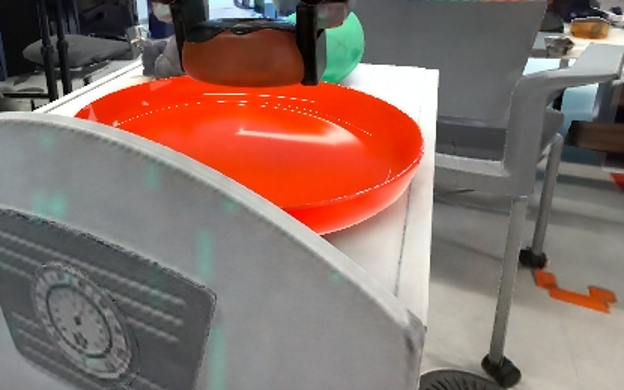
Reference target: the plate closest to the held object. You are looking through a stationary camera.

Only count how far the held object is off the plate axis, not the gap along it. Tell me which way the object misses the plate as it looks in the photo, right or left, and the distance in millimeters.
Right, 8.5 millimeters
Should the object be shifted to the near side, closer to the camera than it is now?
No
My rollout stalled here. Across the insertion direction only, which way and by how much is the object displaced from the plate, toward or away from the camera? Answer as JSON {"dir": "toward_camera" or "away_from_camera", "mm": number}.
{"dir": "toward_camera", "mm": 23.4}
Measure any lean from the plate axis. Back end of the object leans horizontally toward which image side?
Right
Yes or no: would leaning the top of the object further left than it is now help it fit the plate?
yes
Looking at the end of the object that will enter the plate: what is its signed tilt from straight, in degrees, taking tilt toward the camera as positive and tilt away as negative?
7.5°
